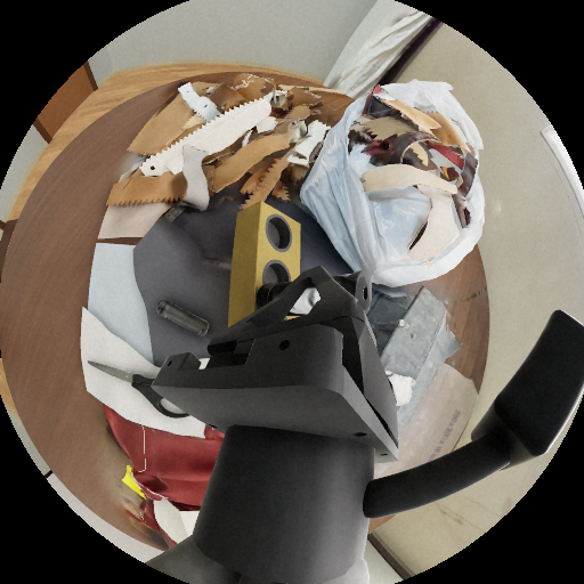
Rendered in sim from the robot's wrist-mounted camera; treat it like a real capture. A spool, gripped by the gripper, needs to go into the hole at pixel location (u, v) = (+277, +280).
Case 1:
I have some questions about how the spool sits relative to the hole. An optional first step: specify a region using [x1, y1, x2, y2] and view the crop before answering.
[200, 210, 390, 400]
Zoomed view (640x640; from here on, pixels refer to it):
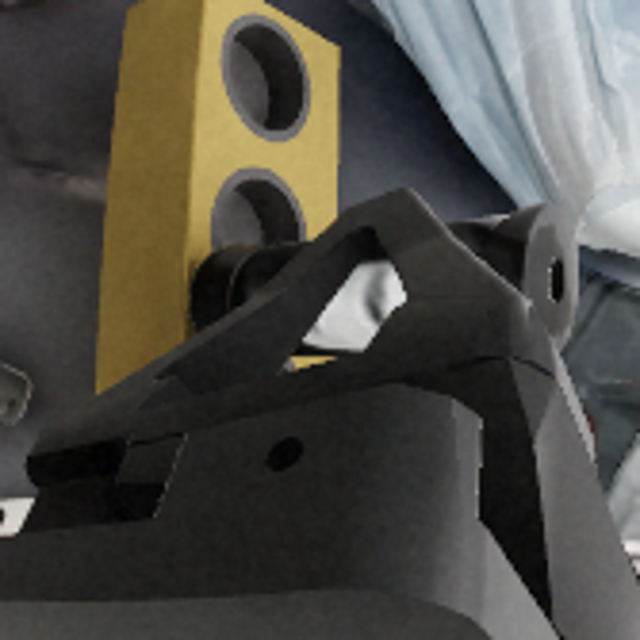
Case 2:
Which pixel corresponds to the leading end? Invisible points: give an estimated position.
(232, 303)
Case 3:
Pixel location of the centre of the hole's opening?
(262, 236)
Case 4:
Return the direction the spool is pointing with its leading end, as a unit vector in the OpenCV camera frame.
[-0.74, 0.07, 0.67]
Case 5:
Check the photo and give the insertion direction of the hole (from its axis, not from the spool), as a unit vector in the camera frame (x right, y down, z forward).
[-0.79, 0.07, 0.61]
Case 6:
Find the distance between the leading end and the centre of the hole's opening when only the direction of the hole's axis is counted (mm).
3.7
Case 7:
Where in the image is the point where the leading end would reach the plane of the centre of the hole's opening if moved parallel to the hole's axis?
(221, 304)
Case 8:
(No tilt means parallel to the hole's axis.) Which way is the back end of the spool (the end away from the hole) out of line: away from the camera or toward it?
Toward it
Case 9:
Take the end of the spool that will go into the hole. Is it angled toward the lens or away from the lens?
Away from the lens
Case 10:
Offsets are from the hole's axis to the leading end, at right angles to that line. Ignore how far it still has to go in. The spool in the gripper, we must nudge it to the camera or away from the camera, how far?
Away from the camera, 17.8 mm.
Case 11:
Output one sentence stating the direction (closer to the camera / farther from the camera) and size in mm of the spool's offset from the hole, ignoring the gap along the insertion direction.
The spool is 17.8 mm closer to the camera.
